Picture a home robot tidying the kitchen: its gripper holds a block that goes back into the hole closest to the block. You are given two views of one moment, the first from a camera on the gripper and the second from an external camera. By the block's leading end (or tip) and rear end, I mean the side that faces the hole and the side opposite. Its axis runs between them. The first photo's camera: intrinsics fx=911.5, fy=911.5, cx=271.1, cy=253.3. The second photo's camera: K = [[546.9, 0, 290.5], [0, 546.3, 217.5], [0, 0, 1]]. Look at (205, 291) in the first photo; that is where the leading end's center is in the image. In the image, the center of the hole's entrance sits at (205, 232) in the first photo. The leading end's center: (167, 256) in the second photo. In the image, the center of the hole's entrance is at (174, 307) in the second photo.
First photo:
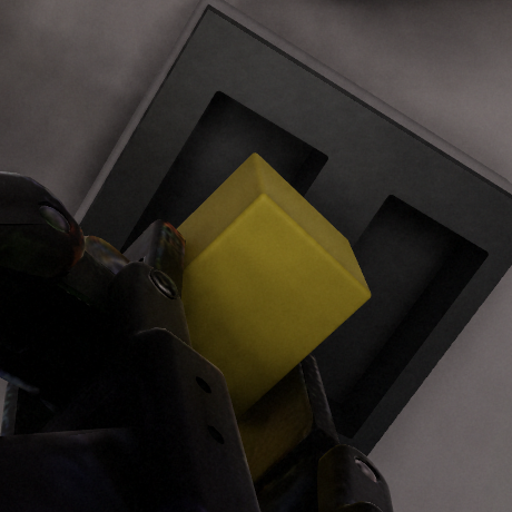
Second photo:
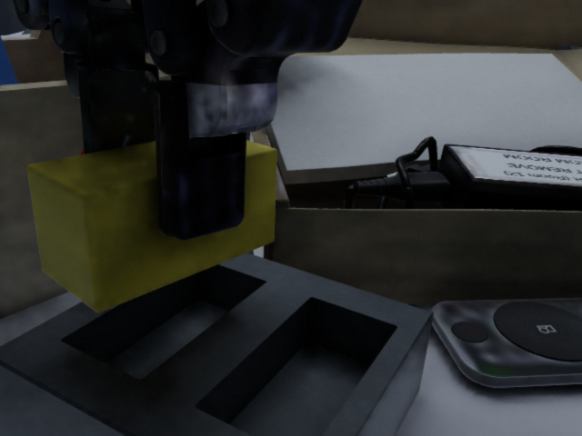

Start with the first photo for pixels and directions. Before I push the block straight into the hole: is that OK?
No. Roll the block 13 degrees counterclockwise, as seen from its rear end. Move the block 0.7 mm right and 5.5 mm towards the camera. Then guide it straight in.
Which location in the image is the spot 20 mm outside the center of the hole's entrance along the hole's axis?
(207, 266)
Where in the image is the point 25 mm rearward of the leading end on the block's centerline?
(205, 344)
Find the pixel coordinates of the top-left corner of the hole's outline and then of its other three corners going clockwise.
(217, 89), (329, 157), (195, 360), (86, 305)
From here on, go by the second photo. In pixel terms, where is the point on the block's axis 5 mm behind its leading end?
(166, 239)
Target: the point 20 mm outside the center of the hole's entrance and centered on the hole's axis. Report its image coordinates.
(172, 248)
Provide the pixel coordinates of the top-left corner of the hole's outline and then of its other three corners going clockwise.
(59, 340), (197, 257), (267, 281), (140, 380)
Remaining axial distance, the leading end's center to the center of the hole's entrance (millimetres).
20.5 mm
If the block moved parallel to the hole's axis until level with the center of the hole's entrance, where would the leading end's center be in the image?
(169, 318)
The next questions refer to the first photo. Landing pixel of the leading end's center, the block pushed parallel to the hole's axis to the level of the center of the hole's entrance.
(203, 255)
